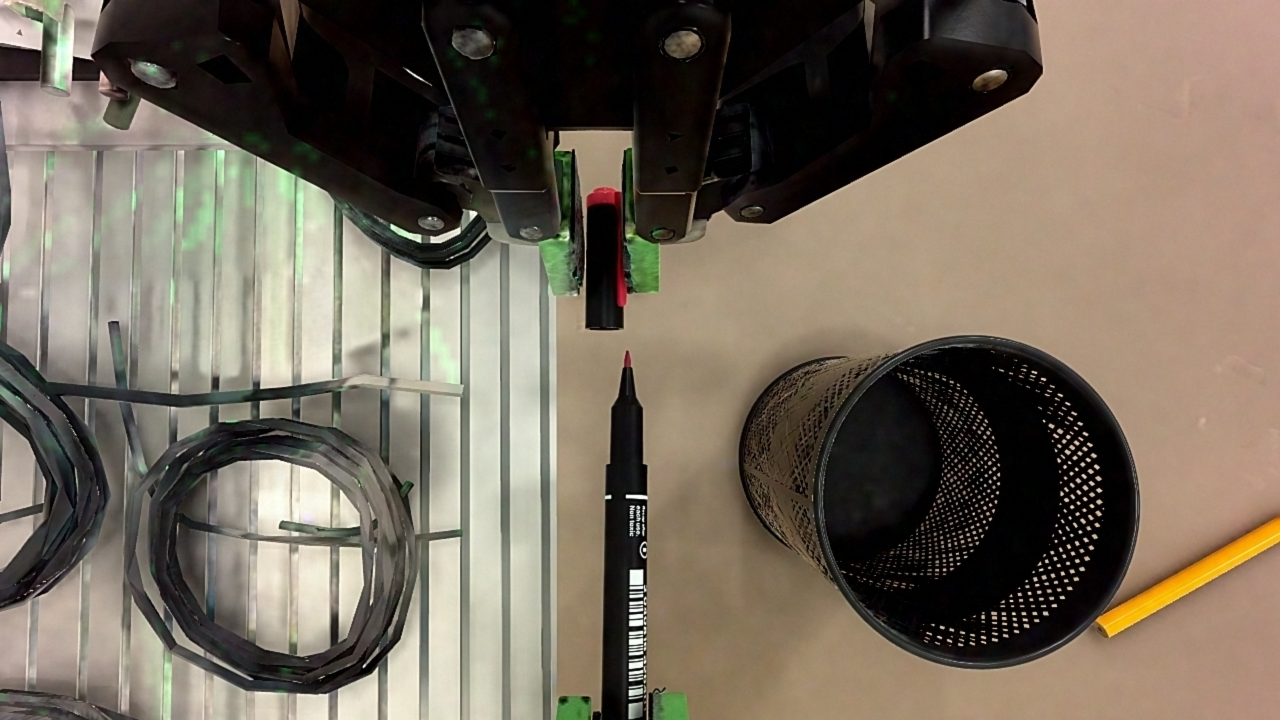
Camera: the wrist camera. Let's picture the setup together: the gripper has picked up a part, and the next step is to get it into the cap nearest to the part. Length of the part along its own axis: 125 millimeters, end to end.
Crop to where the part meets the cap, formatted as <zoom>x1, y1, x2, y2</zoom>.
<zoom>540, 300, 690, 450</zoom>
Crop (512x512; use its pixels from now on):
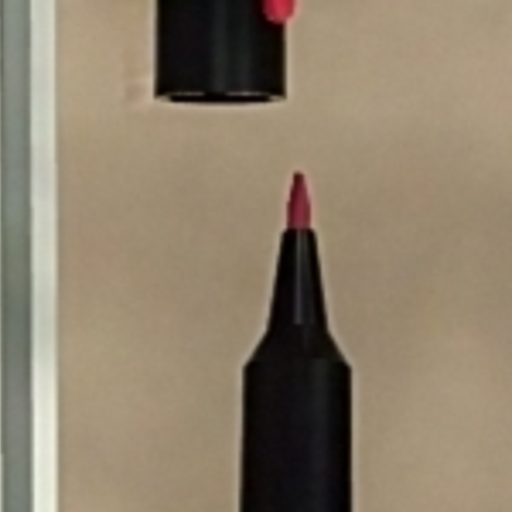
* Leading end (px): (299, 171)
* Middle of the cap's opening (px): (220, 99)
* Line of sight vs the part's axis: 73°
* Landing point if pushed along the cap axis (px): (299, 94)
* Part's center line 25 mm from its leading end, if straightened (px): (298, 487)
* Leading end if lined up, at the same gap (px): (220, 174)
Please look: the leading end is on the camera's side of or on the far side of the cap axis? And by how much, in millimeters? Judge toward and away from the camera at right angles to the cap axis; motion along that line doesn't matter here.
Can't tell exactly from this view: probably between 9.0 mm to the camera's side and 4.0 mm to the far side. I'd look again from closer, or from another side.
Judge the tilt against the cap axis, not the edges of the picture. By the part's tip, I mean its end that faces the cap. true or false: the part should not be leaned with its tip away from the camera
true
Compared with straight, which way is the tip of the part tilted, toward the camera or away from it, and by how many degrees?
Away from the camera, 14°
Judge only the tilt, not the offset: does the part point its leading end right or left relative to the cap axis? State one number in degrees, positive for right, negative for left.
1
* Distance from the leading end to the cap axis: 7.6 mm
